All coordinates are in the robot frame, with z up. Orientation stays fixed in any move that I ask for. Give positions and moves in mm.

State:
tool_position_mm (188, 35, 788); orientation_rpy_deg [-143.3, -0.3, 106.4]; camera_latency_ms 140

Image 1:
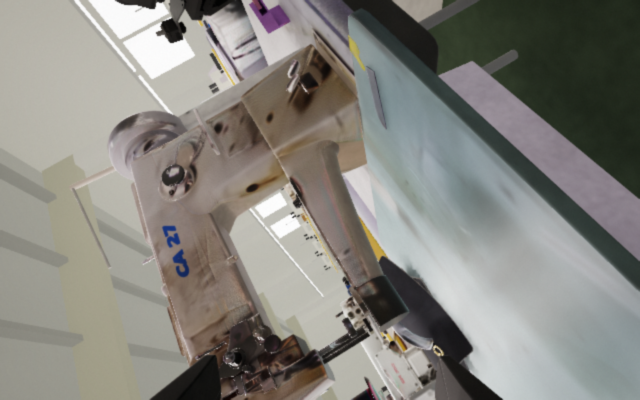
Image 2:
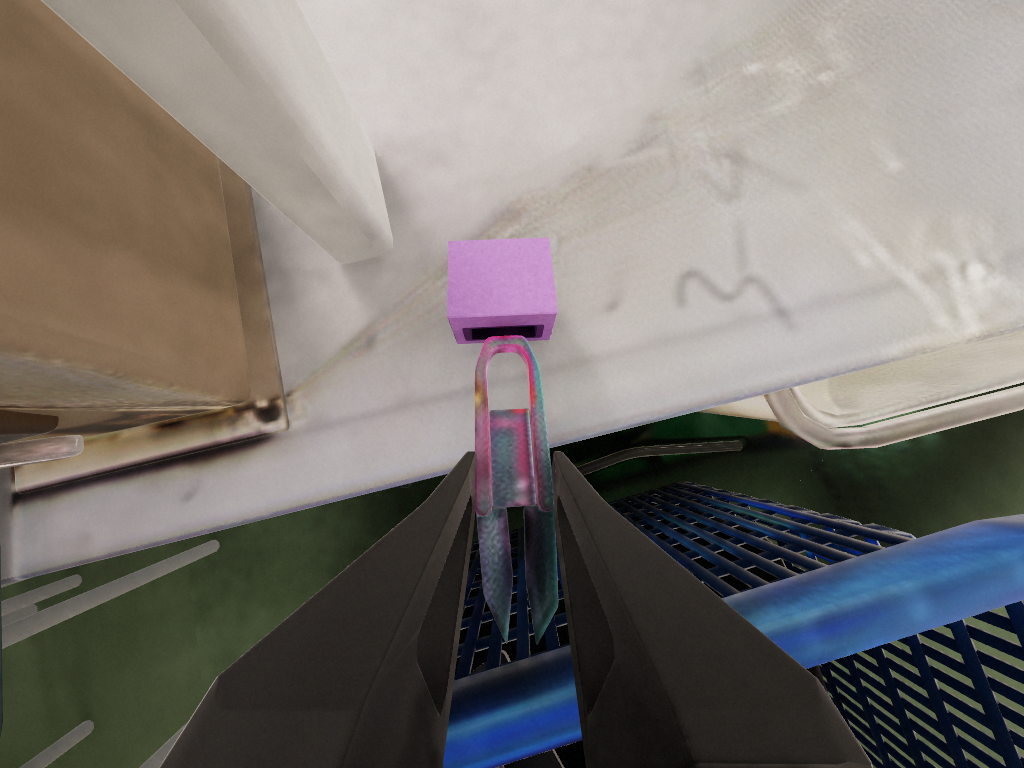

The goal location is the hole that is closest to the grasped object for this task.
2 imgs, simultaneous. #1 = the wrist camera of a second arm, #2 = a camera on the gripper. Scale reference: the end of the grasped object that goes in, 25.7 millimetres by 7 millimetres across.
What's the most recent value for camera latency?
140 ms
